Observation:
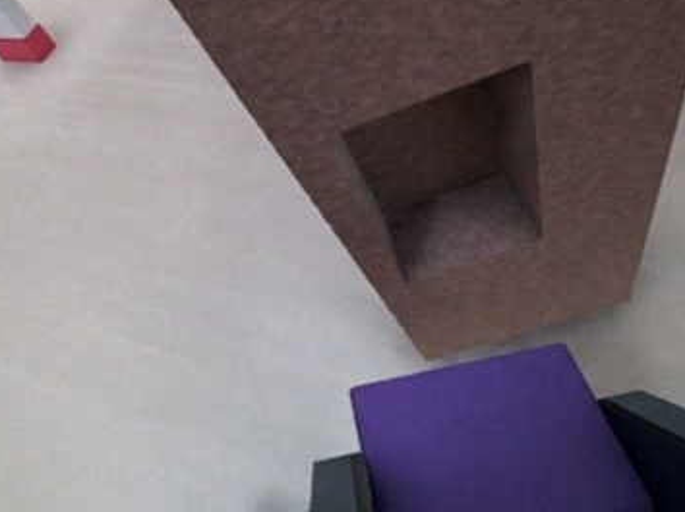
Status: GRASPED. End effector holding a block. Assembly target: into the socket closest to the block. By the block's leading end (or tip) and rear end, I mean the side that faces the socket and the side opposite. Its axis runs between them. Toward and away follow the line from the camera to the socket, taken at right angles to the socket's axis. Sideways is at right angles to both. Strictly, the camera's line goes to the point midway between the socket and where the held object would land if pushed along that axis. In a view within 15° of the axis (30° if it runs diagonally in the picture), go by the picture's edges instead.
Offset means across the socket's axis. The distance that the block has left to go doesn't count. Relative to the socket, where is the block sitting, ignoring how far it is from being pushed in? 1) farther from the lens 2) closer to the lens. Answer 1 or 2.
1

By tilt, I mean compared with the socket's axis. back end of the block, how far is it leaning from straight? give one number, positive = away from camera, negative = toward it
-7°

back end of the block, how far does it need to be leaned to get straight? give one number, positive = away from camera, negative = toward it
+7°

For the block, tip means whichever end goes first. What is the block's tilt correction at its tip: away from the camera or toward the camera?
The tip needs 7° toward the camera.

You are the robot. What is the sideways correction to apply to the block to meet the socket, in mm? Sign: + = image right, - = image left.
+16.7 mm

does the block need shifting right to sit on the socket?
yes
